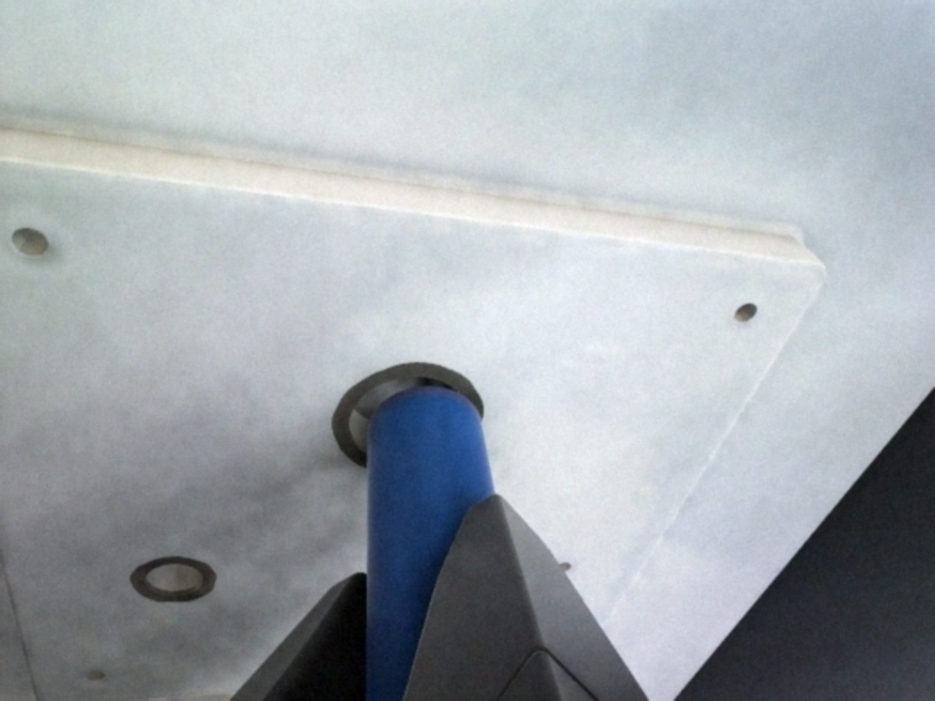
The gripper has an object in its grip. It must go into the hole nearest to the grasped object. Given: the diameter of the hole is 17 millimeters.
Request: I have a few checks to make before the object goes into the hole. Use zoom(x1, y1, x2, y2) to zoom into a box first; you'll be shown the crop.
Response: zoom(280, 320, 630, 670)
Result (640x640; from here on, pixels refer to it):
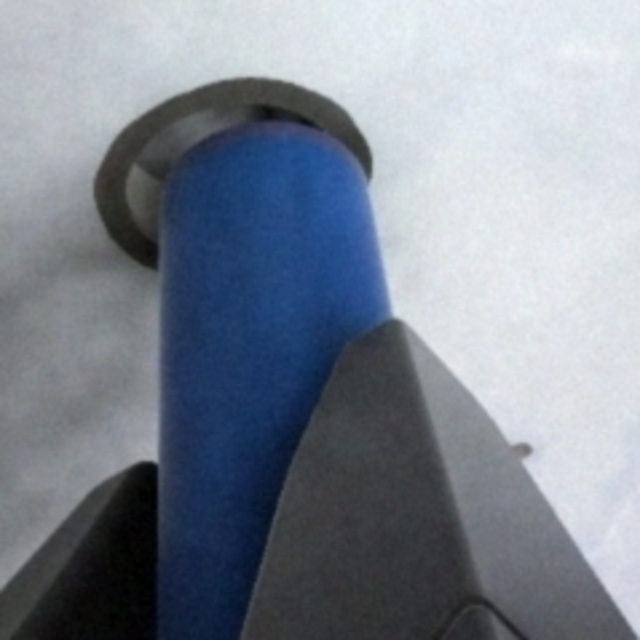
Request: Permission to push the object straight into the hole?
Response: No. Tilt the object's back end 4.0 deg right and 4.9 deg to the far side, pivoting on its leading end. Move the object 2 mm left and 1 mm to the far side. Then guide it straight in.
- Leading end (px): (264, 199)
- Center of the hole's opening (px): (235, 185)
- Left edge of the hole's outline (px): (126, 207)
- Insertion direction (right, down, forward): [-0.19, -0.62, 0.76]
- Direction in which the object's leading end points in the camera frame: [-0.11, -0.57, 0.81]
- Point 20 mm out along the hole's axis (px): (273, 394)
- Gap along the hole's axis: 3 mm
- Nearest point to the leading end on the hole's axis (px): (239, 209)
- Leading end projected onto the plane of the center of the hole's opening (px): (260, 175)
